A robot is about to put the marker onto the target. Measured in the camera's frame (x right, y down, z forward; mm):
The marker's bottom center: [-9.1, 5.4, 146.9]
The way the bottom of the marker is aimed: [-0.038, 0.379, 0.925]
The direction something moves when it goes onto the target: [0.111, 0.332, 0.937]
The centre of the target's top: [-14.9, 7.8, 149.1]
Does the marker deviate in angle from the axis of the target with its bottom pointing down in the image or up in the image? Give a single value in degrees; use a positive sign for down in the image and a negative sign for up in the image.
3
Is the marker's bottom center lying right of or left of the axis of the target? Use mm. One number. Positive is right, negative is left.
6
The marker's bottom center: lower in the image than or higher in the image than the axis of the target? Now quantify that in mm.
higher, 2 mm
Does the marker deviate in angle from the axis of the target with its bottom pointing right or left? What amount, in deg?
left, 9°
